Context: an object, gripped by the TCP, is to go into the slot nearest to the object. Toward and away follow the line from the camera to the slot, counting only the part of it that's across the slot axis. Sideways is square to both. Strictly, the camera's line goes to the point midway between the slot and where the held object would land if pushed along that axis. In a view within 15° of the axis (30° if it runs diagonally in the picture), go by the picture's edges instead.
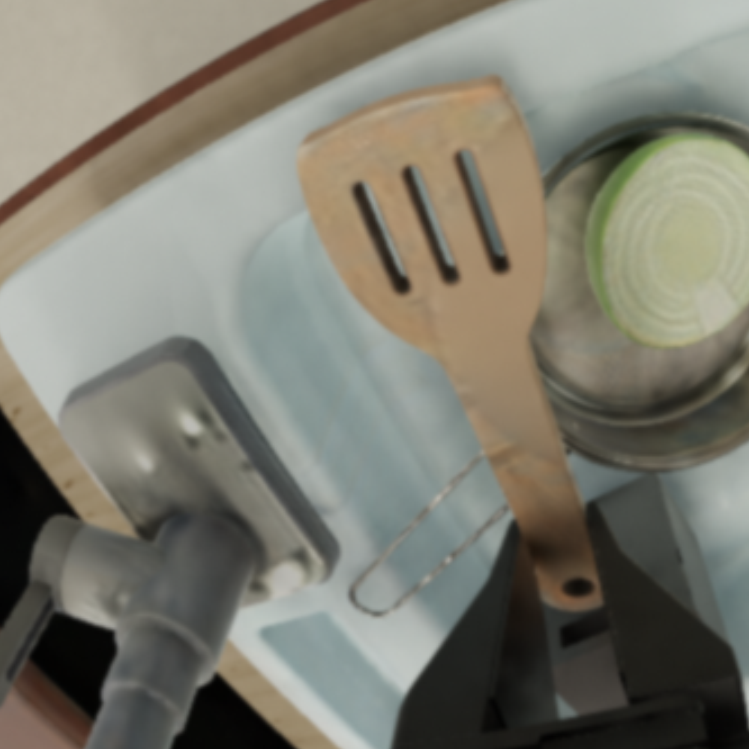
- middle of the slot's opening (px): (599, 622)
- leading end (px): (587, 601)
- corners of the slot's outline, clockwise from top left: (559, 627), (638, 594), (642, 615), (561, 649)
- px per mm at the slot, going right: 3.2
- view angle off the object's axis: 35 degrees
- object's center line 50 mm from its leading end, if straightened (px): (501, 492)
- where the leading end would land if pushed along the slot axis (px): (596, 611)
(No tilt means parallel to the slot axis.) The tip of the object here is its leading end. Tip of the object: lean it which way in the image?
Right
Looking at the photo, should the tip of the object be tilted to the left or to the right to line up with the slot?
To the right.
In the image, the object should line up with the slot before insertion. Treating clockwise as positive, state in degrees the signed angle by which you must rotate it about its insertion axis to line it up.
-4°
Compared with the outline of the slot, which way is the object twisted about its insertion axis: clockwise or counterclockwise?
It's twisted clockwise.
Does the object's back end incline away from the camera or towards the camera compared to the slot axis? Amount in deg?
towards, 15 degrees
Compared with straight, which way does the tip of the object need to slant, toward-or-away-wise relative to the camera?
Toward the camera
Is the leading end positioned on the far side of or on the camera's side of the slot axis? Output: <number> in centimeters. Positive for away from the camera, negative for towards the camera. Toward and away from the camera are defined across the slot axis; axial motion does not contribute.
+0.48
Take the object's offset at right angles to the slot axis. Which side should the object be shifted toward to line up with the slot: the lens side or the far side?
the lens side
